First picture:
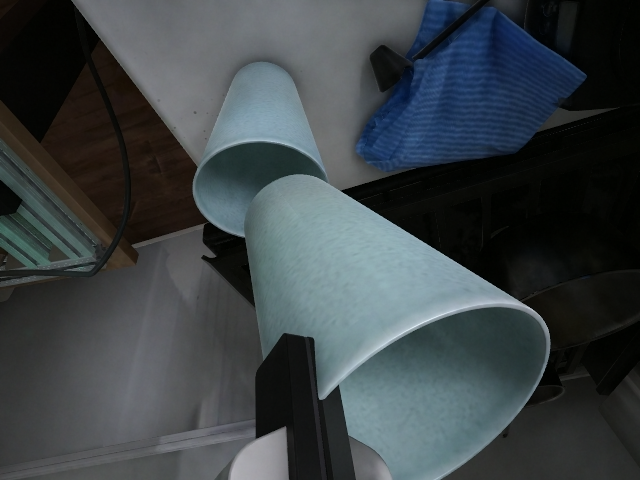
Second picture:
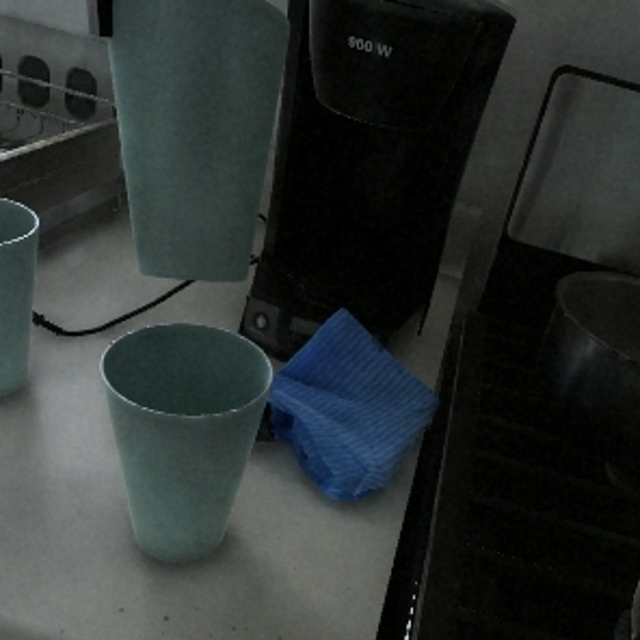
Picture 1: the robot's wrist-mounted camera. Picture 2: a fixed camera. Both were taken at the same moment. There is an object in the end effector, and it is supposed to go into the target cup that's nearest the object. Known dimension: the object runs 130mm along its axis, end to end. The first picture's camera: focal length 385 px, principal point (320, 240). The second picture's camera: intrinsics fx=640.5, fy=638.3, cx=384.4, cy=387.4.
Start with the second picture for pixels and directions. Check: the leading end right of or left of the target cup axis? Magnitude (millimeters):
1 mm left

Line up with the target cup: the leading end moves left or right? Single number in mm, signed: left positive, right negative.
-1
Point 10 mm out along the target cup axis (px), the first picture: (262, 207)
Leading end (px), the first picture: (293, 220)

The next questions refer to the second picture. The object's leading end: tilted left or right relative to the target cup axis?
Right
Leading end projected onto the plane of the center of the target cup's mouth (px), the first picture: (290, 174)
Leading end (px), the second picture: (193, 277)
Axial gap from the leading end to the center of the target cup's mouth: 39 mm

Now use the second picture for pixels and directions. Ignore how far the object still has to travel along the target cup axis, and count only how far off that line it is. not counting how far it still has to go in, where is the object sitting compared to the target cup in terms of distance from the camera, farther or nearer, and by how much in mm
farther, 26 mm

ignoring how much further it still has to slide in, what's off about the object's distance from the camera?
it's too far
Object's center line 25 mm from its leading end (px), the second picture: (194, 229)
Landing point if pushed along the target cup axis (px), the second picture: (190, 339)
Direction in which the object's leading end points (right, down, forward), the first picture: [-0.36, -0.50, 0.79]
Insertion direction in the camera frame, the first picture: [-0.09, -0.77, 0.63]
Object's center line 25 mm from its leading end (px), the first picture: (308, 242)

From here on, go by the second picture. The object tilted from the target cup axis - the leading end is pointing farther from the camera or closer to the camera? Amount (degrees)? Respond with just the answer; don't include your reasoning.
24° closer
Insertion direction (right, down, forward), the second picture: [-0.22, 0.80, 0.55]
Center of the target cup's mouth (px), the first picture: (263, 196)
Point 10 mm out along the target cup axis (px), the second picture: (191, 350)
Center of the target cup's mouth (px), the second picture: (190, 365)

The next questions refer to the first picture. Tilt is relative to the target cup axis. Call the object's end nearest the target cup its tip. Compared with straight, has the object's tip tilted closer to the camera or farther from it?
Farther from the camera.

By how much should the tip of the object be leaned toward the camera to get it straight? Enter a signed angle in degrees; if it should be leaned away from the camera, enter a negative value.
19°
